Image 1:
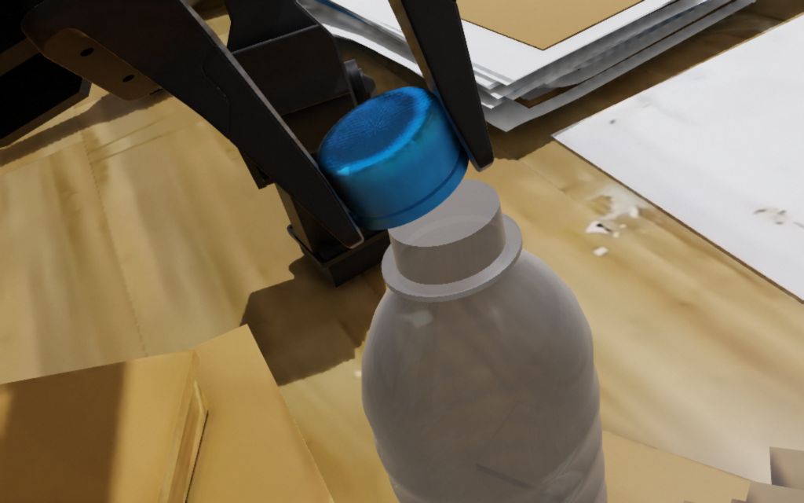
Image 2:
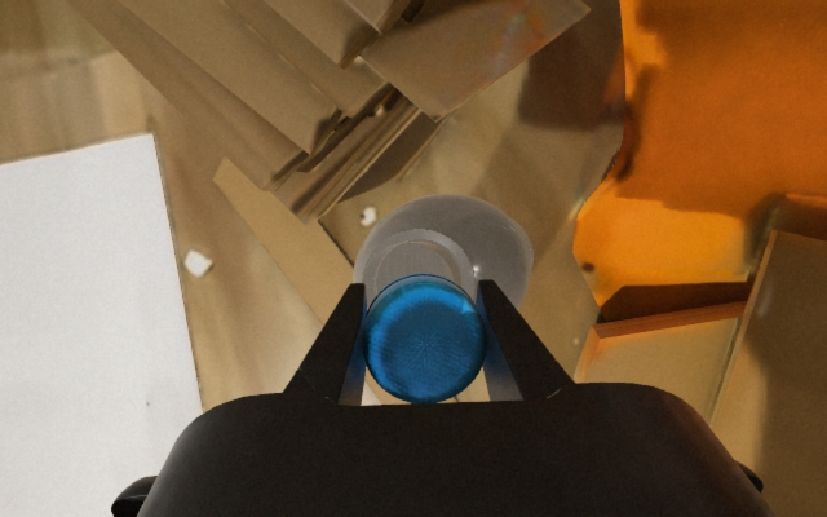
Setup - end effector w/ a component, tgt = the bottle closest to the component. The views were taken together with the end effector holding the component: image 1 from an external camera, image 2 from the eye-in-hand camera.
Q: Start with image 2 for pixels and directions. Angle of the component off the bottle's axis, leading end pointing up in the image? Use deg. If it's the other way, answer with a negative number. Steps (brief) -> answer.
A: Leading end at [422, 331]
10 mm back along its center line: [424, 339]
If it were straight, that would be at [416, 339]
The difference has a component of 0.7 px up in the image
At about 3.84 px/mm, that's 0.7 / 3.84 = 0.2 mm
Its back end leans asin(0.2 / 10) = 1° that way, so its leading end points down in the image
=> -1

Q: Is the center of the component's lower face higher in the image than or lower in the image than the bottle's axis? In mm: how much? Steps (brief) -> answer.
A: Leading end at [422, 331], bottle at [408, 288]
Gap along the axis ≈ 4.1 mm
Pushed straight on, it lands at [424, 328]
Its miss has a component of 39.1 px down in the image
Scale that way ≈ 3.53 px/mm
Offset = 39.1 / 3.53 = 11.1 mm
=> lower, 11.1 mm

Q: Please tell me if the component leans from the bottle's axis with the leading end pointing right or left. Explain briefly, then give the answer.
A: Leading end at [422, 331]
10 mm back along its center line: [424, 339]
If it were straight, that would be at [416, 339]
The difference has a component of 8.3 px right
At about 3.86 px/mm, that's 8.3 / 3.86 = 2.2 mm
Its back end leans asin(2.2 / 10) = 13° that way, so its leading end points left
=> left
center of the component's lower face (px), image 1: [406, 181]
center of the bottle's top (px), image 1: [442, 211]
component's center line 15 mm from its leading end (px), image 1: [376, 132]
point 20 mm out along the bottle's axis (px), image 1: [421, 134]
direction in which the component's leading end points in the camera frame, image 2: [-0.04, -0.07, 1.00]
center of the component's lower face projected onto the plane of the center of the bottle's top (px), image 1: [410, 195]

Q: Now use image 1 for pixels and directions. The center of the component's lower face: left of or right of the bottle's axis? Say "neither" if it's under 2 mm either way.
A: left
